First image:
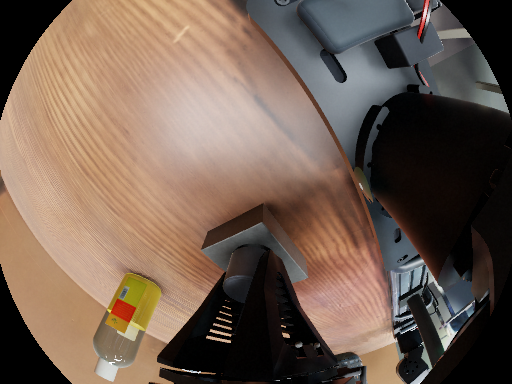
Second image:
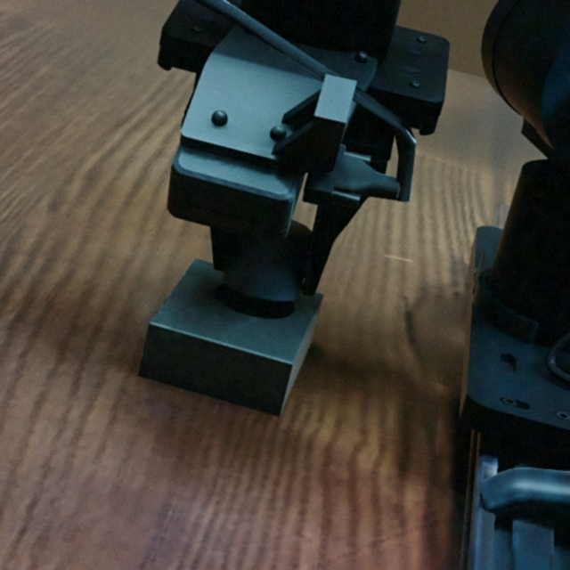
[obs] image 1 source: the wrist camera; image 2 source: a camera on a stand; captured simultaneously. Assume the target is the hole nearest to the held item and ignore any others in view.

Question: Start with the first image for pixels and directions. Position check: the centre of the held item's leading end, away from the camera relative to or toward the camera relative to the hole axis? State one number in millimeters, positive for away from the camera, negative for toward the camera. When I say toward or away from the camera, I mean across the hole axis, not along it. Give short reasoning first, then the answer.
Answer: The first image: leading end at (252, 262), hole at (253, 258)
The second image: leading end at (260, 286), hole at (254, 300)
Let g be the gap along the axis, d the offset away from the first image's camera, and s the offset to the right in the first image
s ≈ -0.6 mm
In the first image it looks 3.0 mm out along the axis: 0.77 g + 0.64 d = 3.0
In the second image it looks 5.9 mm out along the axis: 0.92 g - 0.28 d - 0.27 s = 5.9
Solving: g = 5.6 mm, d = -2.1 mm
=> -2.1

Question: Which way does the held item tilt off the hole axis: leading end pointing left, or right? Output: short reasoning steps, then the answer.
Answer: Leading end at (252, 262)
20 mm back along its center line: (248, 284)
If it were straight, that would be at (250, 286)
The difference has a component of 2.1 px left
At about 1.57 px/mm, that's 2.1 / 1.57 = 1.3 mm
Its back end leans asin(1.3 / 20) = 4° that way, so its leading end points right
=> Right

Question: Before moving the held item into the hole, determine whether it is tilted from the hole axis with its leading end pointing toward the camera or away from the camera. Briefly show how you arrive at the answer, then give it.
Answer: If it were straight, the held item would be seen about 51° from end-on
It's seen about 48° from end-on
Its back end leans 51 - 48 = 3° toward the camera, so its leading end points away from the camera
=> Away
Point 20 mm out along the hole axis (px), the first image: (251, 280)
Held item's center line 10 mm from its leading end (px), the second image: (266, 262)
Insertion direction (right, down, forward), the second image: [-0.22, 0.90, 0.37]
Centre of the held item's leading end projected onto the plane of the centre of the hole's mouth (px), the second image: (257, 299)
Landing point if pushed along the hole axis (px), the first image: (253, 257)
